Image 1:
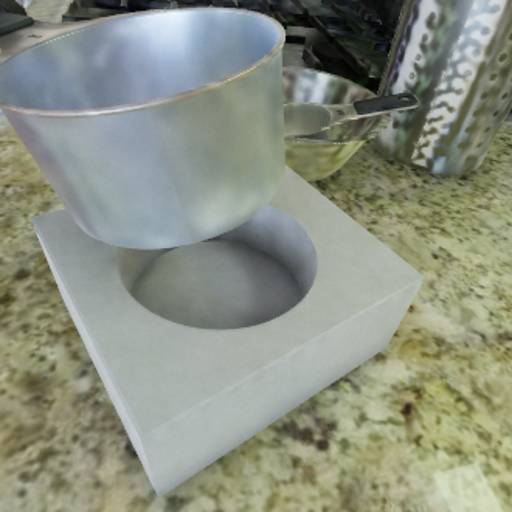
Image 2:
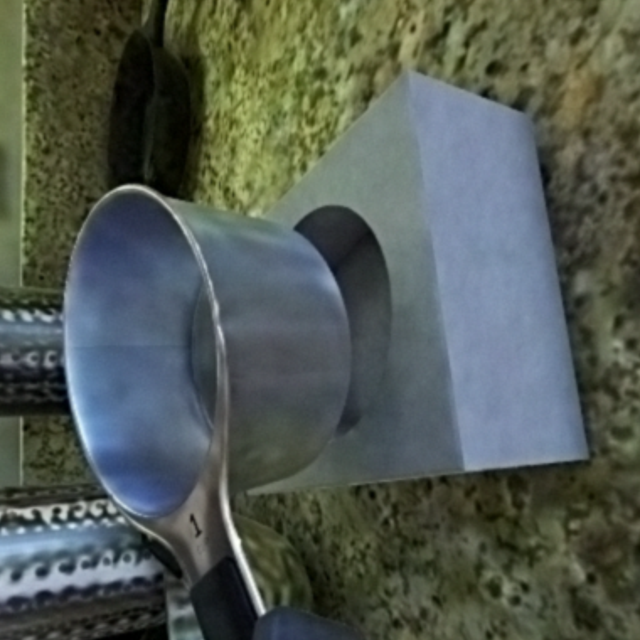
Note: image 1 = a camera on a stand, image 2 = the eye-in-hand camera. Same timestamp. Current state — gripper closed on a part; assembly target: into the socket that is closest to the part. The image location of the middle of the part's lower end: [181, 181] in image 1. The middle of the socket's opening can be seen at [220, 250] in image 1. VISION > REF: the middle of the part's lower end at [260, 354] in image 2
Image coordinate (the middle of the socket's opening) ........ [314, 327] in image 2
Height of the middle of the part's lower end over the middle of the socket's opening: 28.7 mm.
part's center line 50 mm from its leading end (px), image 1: [135, 33]
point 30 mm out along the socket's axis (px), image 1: [222, 190]
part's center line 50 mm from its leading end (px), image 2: [111, 360]
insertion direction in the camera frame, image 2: [0.86, -0.02, 0.50]
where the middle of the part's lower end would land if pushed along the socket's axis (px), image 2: [334, 357]
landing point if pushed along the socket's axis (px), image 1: [184, 238]
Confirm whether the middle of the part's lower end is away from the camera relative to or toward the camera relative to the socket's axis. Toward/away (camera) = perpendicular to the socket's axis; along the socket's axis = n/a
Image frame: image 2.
toward
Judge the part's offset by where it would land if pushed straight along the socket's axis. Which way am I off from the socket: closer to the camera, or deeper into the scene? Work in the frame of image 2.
Closer to the camera.
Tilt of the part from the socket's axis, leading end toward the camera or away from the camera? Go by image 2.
away
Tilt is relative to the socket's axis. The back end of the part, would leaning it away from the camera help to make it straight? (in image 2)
Yes
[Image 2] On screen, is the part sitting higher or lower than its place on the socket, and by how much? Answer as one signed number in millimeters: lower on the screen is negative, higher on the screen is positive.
-10 mm
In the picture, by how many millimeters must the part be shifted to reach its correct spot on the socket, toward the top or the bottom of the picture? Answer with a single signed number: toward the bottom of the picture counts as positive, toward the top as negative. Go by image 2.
-10 mm
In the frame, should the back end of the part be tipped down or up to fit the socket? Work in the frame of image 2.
up
